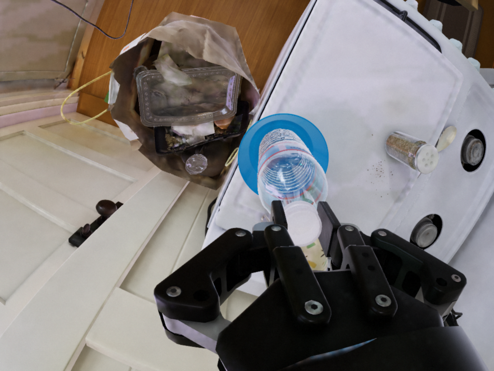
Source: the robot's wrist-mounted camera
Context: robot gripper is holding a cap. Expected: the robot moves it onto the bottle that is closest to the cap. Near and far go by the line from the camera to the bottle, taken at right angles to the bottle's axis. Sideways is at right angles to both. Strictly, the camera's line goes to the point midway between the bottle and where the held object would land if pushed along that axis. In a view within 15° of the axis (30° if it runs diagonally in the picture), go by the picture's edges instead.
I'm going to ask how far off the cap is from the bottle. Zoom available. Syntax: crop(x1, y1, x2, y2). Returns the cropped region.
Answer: crop(250, 160, 350, 260)
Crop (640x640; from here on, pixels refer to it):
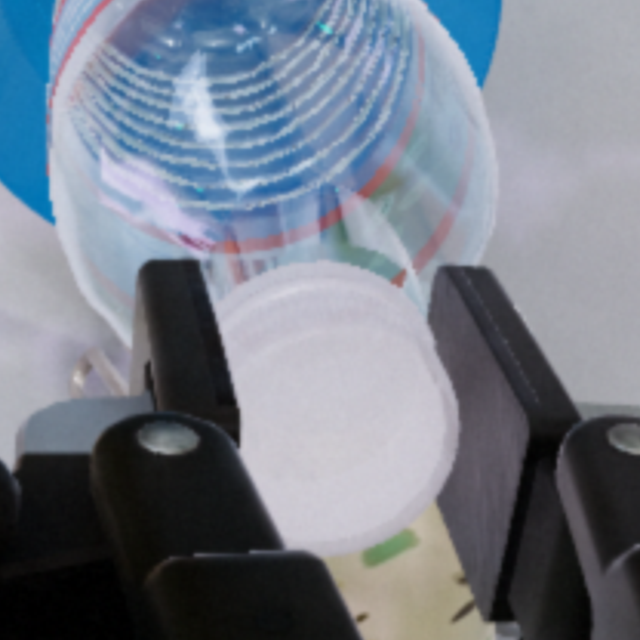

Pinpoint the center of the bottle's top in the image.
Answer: (327, 342)

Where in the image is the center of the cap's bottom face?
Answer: (310, 383)

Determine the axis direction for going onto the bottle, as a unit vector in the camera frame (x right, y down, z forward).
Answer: [0.04, -0.36, 0.93]

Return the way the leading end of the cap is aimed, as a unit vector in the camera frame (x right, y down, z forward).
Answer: [0.04, -0.30, 0.95]

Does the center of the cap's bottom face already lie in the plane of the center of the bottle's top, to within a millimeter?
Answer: No

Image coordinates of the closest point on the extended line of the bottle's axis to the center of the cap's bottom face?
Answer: (336, 372)

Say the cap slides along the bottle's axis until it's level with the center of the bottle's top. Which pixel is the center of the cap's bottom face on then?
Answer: (301, 353)

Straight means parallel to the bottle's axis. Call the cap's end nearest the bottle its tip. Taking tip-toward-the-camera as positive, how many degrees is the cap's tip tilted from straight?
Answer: -4 degrees

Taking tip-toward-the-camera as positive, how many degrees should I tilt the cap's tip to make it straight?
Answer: 4 degrees
